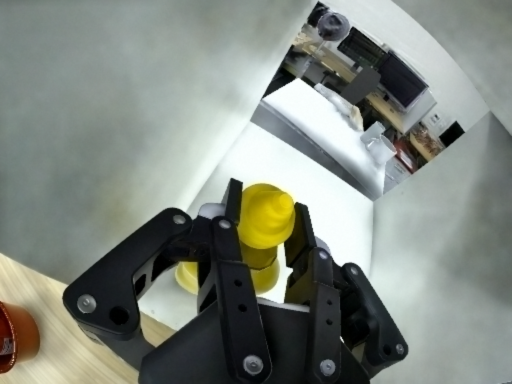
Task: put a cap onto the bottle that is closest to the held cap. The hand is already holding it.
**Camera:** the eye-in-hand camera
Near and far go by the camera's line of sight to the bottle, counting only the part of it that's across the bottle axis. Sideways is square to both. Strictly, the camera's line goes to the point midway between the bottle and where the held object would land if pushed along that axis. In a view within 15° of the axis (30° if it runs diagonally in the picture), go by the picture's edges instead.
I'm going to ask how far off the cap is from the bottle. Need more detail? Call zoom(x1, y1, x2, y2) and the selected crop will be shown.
zoom(170, 170, 310, 310)
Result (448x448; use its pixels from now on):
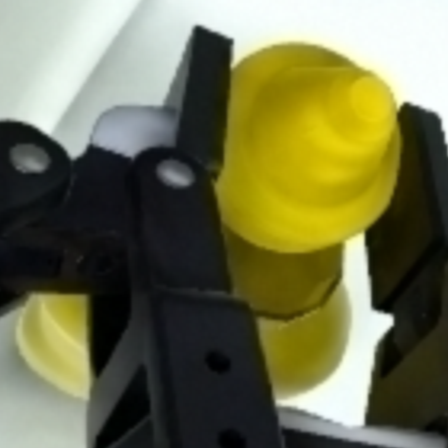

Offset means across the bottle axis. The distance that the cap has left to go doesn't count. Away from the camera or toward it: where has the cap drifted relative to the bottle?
Away from it

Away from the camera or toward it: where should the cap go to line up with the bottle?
Toward it

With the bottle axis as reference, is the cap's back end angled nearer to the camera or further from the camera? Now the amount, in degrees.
9 deg nearer

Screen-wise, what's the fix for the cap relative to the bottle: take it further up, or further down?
Take it further down on the screen.

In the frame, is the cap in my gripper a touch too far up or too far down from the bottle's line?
up
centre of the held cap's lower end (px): (288, 154)
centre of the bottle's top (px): (273, 242)
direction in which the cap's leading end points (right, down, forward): [-0.34, 0.34, 0.88]
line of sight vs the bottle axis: 29 deg
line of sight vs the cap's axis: 26 deg
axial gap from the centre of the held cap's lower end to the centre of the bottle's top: 1.18 cm
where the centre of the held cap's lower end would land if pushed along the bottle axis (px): (266, 177)
